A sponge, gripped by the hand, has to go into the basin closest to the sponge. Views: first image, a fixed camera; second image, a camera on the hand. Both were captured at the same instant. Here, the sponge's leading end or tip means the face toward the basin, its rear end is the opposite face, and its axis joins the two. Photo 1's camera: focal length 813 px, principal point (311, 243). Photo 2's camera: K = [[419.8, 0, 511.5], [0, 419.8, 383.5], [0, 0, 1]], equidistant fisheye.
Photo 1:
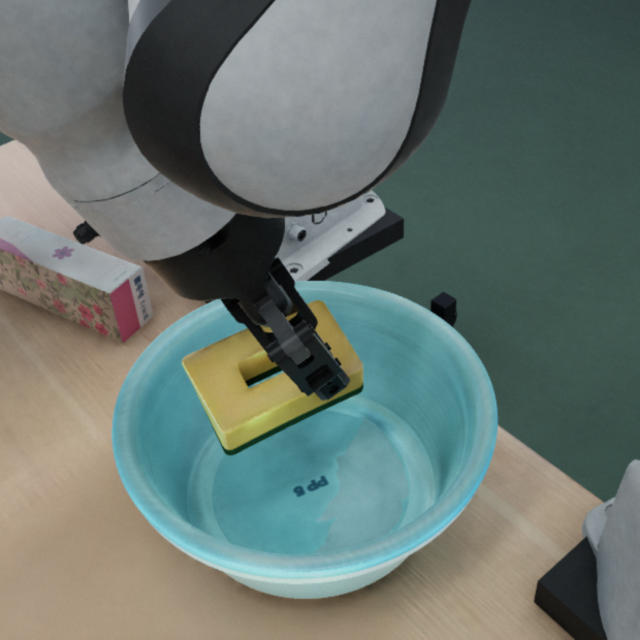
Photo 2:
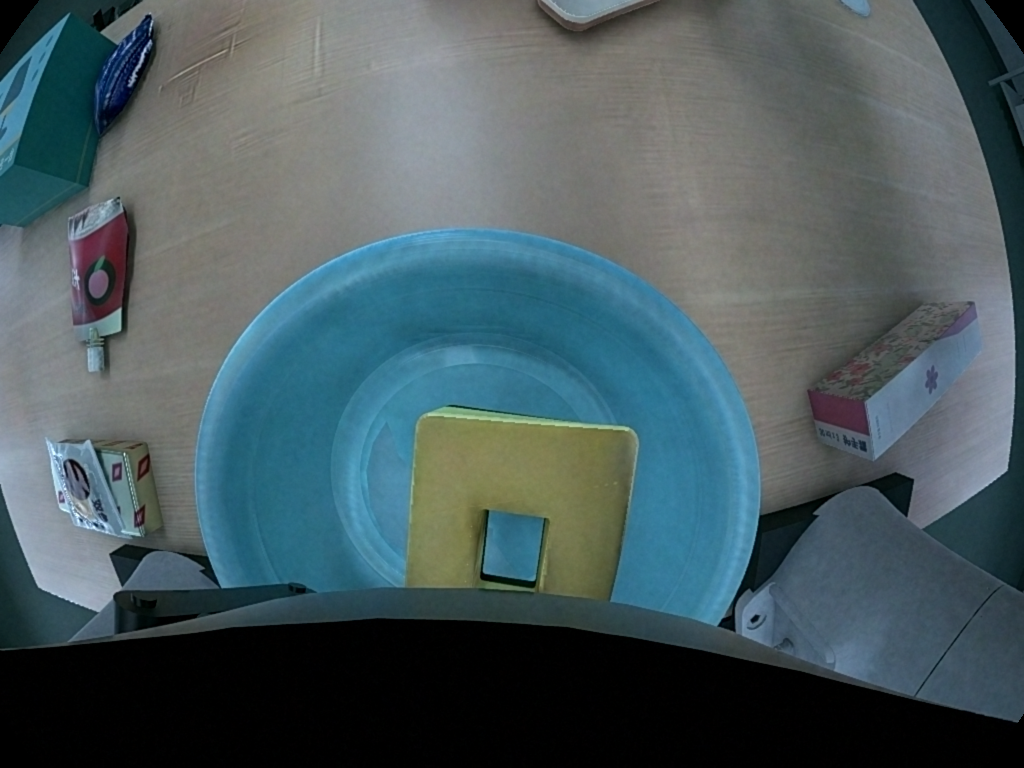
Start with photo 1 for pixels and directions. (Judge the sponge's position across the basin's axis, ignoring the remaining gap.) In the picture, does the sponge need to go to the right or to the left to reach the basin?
It needs to go to the right.

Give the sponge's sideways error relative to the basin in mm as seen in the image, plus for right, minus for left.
-15.9 mm

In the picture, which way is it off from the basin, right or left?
left

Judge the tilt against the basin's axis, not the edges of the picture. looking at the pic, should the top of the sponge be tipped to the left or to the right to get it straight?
right

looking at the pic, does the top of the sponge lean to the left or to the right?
left

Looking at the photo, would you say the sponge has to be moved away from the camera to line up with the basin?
No

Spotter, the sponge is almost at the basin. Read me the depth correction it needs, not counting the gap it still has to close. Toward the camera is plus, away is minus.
+12.8 mm

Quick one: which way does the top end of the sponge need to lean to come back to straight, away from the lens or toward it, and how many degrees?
Away from the lens, 9°

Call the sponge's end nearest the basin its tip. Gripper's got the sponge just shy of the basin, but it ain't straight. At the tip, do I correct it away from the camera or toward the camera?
Toward

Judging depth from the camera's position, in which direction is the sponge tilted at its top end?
Toward the camera's position
